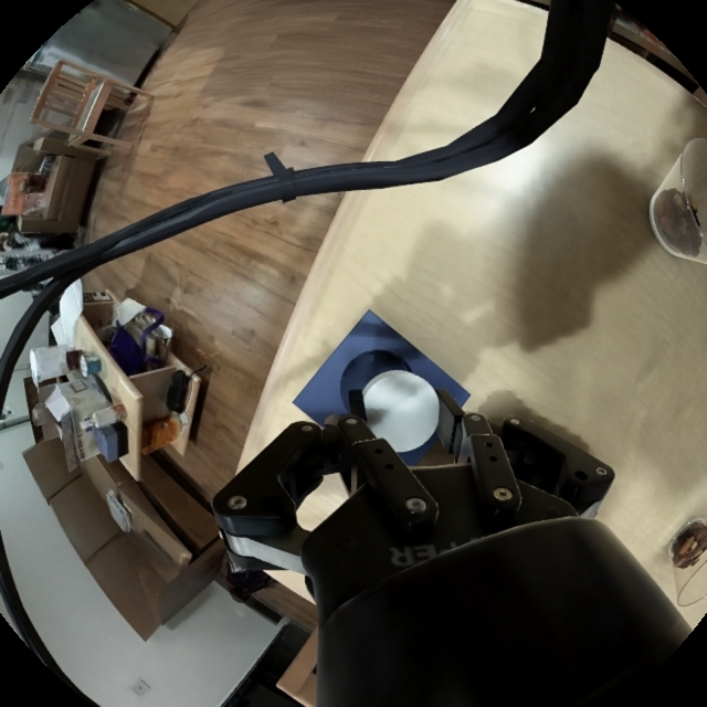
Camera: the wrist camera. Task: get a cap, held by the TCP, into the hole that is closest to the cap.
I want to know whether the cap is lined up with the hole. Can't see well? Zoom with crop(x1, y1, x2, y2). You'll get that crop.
crop(310, 330, 480, 500)
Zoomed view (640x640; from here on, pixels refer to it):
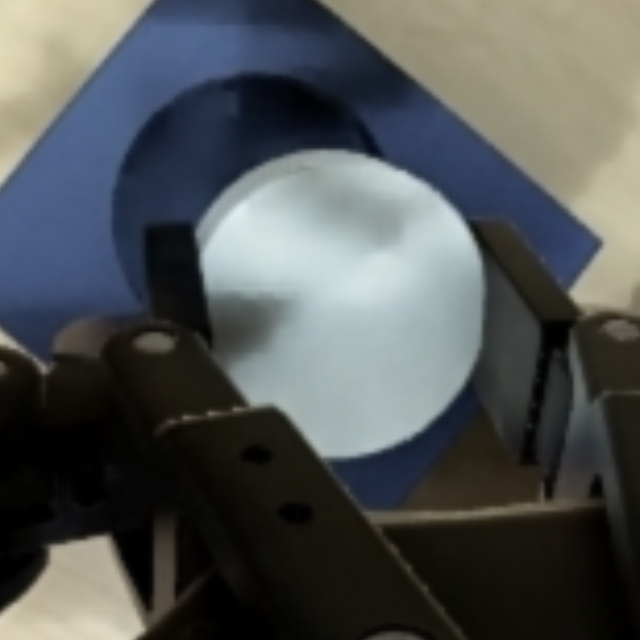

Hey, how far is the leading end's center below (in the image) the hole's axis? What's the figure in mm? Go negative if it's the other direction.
11.7

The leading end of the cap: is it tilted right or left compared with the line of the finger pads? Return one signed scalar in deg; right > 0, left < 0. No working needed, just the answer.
0.4

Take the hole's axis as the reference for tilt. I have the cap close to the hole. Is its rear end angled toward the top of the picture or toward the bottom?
Bottom

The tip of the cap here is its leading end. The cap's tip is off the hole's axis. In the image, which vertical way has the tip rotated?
Up

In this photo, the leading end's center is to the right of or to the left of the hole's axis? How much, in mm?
right, 10.0 mm
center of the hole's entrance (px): (255, 215)
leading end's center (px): (322, 291)
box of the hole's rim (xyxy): [111, 72, 395, 357]
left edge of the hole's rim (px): (111, 215)
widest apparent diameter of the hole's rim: 286 px
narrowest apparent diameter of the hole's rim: 282 px
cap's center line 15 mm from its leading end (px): (340, 312)
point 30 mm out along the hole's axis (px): (280, 223)
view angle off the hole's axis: 6.5°

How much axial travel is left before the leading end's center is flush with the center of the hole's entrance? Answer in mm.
Hard to tell from nearly end-on: probably 0 to 7 mm. A side view would help.
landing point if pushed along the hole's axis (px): (317, 288)
